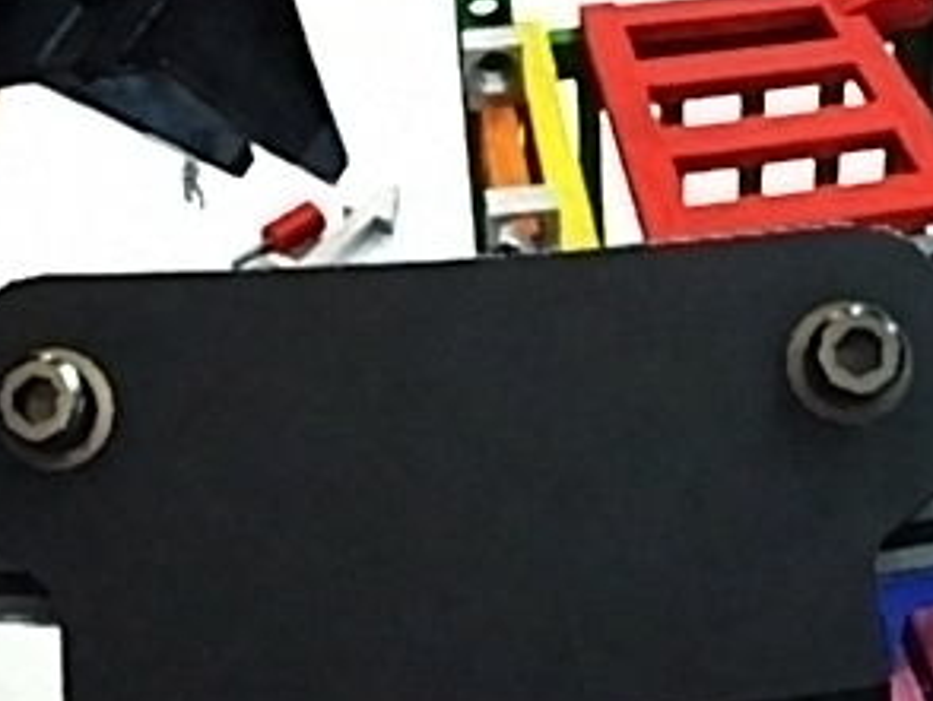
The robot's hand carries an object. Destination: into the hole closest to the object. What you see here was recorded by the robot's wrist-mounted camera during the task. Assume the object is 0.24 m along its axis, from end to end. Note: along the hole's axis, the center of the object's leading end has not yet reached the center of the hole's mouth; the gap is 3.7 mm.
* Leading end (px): (506, 233)
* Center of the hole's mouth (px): (526, 238)
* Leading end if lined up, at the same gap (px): (528, 250)
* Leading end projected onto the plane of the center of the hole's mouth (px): (504, 221)
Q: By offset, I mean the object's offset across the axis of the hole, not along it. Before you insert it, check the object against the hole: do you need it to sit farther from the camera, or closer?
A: Farther
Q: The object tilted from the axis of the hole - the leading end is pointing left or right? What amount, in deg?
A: Unclear from this view: somewhere between 9° left and 22° right. I'd look again from closer, or from another side.
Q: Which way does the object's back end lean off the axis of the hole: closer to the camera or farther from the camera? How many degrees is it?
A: Unclear from this view: somewhere between 16° closer and 14° farther. A closer look or another angle would help.
